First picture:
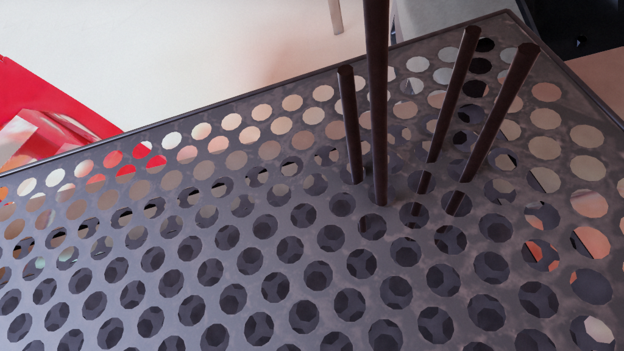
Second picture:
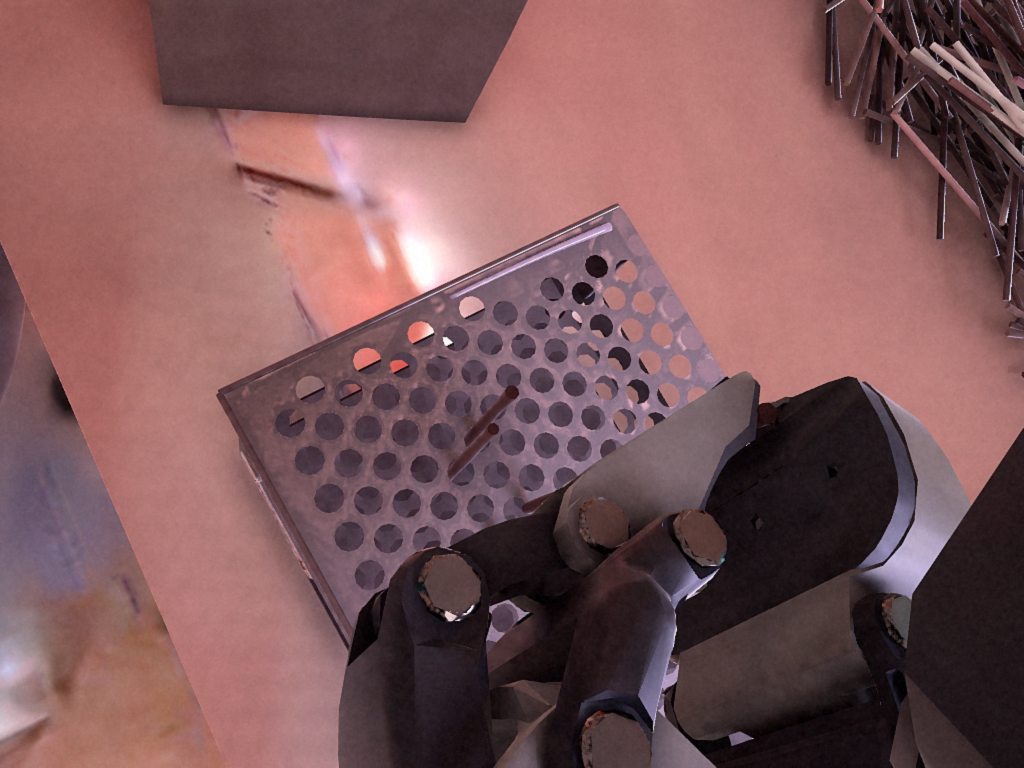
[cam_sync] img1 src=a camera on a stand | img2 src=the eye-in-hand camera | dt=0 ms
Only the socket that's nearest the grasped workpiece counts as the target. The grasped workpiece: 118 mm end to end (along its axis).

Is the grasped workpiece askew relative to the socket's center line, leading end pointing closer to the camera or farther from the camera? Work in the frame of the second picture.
closer
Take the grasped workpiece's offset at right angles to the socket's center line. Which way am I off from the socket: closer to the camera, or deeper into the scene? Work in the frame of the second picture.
Deeper into the scene.
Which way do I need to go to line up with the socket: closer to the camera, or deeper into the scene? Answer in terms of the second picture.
Closer to the camera.
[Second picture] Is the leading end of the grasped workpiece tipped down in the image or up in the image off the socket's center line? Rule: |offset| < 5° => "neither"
neither
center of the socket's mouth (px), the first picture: (381, 193)
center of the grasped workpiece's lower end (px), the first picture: (381, 201)
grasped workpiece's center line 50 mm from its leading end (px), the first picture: (379, 68)
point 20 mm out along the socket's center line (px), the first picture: (380, 155)
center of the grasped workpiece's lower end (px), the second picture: (527, 508)
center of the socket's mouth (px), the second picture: (516, 511)
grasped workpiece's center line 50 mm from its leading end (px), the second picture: (597, 480)
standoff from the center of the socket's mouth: 1 mm
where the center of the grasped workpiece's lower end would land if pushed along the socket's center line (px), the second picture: (526, 509)
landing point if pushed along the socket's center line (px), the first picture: (381, 202)
